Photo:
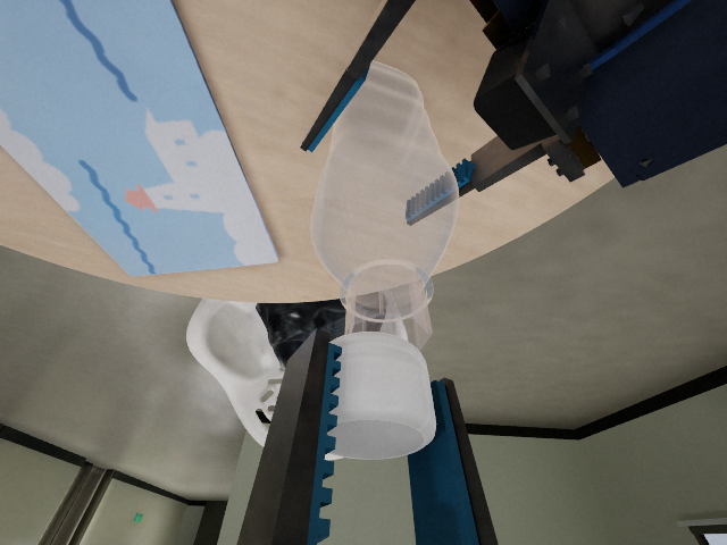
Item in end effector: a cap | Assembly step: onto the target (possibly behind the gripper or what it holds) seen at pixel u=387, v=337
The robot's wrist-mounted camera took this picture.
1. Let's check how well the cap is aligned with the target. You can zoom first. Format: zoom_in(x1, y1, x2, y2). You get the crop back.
zoom_in(290, 290, 480, 480)
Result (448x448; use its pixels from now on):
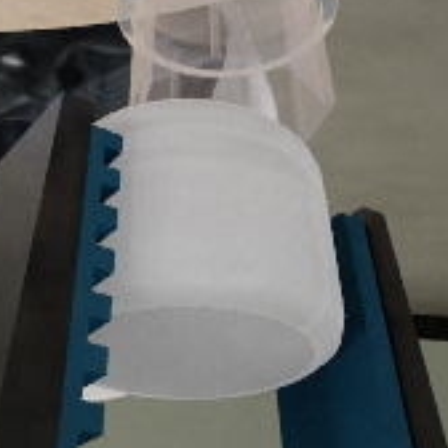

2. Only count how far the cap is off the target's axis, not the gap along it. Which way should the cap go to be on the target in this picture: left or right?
right

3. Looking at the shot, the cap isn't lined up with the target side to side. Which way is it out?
Left

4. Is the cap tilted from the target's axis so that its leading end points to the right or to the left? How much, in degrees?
0°

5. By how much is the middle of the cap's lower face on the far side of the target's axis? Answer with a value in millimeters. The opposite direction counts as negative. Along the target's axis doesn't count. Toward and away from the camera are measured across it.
0.5

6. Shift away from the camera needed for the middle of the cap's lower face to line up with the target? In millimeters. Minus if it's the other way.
-0.5

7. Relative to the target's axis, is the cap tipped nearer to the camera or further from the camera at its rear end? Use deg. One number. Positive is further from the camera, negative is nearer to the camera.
-4

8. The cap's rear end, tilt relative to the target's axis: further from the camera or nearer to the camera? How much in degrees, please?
nearer, 4°
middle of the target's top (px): x=230, y=113
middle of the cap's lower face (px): x=186, y=167
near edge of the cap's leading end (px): x=180, y=91
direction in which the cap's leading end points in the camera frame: [0.01, -0.67, 0.74]
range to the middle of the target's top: 9.3 cm
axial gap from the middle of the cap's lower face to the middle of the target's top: 7.4 mm
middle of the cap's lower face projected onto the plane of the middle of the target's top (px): x=186, y=116
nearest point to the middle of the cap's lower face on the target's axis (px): x=233, y=164
